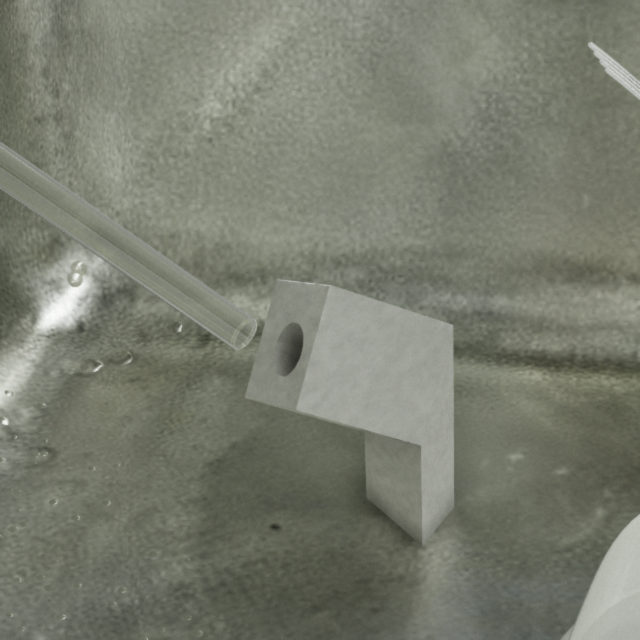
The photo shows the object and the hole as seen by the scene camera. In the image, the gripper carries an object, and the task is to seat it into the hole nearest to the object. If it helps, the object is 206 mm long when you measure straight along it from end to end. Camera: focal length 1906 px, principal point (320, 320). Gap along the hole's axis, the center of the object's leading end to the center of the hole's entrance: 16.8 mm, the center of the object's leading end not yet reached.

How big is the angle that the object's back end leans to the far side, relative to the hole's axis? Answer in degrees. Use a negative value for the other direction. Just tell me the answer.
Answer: 0
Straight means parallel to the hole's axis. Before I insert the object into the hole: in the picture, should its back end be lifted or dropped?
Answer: Dropped
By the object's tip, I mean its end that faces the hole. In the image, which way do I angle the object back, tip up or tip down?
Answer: Tip up
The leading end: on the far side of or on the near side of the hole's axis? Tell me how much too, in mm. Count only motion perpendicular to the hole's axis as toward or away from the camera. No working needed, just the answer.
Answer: Near side, 5 mm
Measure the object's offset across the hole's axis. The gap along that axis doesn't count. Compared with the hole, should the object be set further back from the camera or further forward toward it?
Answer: Further back
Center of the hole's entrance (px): (288, 349)
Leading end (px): (245, 334)
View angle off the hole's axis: 62°
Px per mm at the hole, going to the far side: 1.7
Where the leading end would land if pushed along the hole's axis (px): (297, 350)
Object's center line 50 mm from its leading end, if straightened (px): (80, 285)
